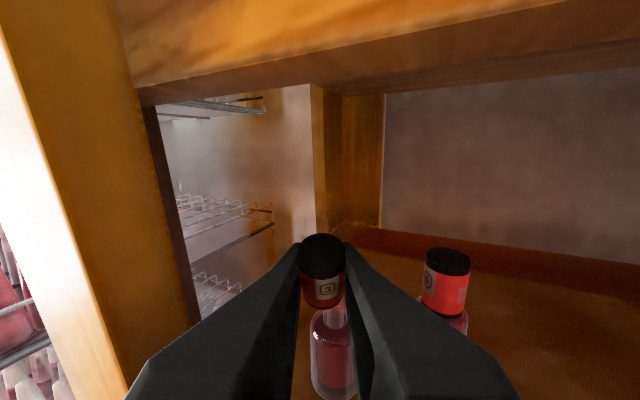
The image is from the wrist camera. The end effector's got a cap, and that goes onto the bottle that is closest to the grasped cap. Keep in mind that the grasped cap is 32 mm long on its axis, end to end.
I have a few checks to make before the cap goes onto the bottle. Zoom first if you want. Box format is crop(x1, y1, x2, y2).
crop(270, 200, 390, 320)
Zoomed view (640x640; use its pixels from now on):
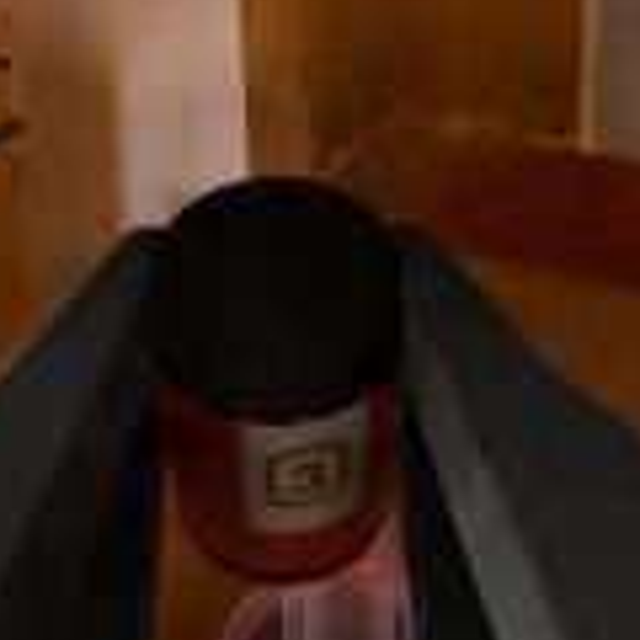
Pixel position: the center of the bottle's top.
[346, 543]
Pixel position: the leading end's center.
[282, 477]
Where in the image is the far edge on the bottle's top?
[343, 499]
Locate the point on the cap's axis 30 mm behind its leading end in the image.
[277, 282]
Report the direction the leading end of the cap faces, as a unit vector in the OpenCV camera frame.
[0.02, 0.78, 0.63]
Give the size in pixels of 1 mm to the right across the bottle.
10.0
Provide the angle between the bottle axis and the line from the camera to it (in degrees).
50°
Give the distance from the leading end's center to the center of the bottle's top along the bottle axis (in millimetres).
8.1 mm
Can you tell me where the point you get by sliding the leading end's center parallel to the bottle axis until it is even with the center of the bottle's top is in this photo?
[284, 546]
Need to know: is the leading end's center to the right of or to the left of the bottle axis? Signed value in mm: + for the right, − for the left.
-6.2
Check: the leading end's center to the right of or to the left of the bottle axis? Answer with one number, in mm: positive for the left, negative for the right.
6.2
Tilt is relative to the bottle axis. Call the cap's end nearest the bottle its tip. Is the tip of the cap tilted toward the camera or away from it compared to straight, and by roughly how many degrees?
Away from the camera, 23°
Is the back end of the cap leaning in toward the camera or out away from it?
toward
